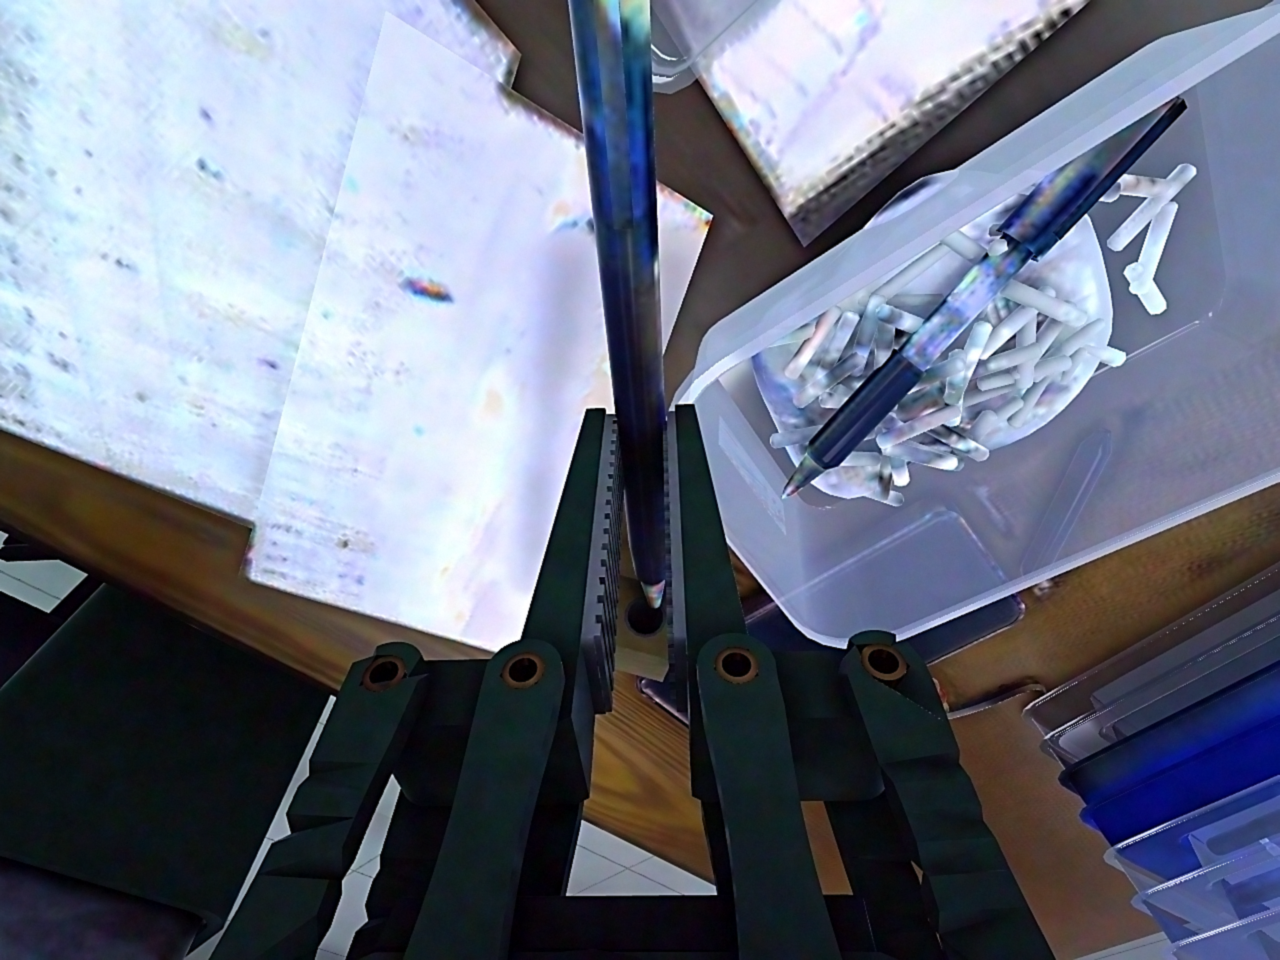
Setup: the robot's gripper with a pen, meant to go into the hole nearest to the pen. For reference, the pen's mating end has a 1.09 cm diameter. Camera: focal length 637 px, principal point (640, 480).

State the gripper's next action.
Swing the pen's tail end 11° to the right and 14° toward the viewer, pivoting on its leading end. Shift the pen 2.2 mm to the left and 3.6 mm toward the viewer. Then guide it straight in.
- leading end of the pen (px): (654, 606)
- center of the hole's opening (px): (645, 616)
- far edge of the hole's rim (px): (649, 599)
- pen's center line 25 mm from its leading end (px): (651, 557)
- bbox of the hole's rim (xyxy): [627, 599, 662, 634]
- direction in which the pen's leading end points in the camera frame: [0.06, 0.72, 0.69]
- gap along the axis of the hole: 1.4 mm
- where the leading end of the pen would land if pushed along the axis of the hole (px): (654, 607)
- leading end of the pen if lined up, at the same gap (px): (645, 615)
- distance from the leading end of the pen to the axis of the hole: 4.2 mm
